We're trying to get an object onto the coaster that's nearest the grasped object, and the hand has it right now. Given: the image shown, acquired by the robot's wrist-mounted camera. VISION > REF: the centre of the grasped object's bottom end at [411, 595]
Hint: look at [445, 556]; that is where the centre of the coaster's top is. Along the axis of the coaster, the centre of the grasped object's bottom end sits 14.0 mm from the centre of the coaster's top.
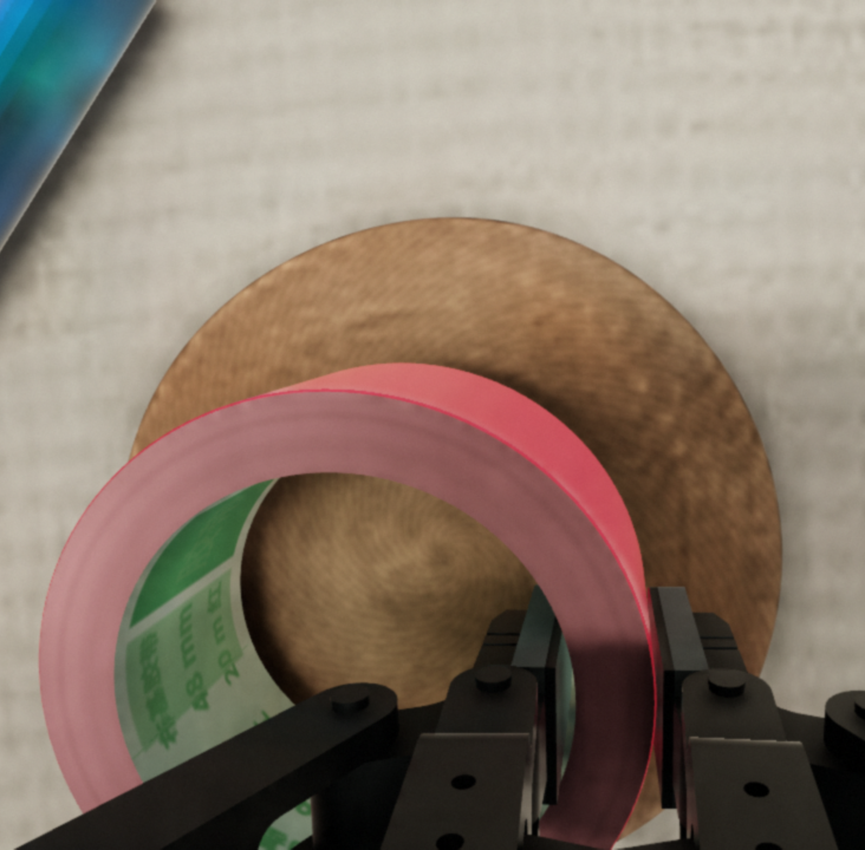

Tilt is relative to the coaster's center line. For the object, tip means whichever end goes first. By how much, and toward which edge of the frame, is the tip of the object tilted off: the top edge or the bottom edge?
7° toward the top edge
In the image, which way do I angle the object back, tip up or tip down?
Tip down
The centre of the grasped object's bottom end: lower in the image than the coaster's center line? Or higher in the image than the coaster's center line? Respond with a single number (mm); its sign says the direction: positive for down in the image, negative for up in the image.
6
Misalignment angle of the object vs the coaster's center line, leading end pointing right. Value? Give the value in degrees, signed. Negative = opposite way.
1
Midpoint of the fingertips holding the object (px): [609, 650]
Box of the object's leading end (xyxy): [182, 362, 644, 806]
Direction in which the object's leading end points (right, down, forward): [0.05, -0.16, 0.99]
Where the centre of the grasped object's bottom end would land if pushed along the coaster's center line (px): [425, 580]
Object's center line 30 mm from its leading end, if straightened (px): [372, 636]
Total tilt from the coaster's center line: 7°
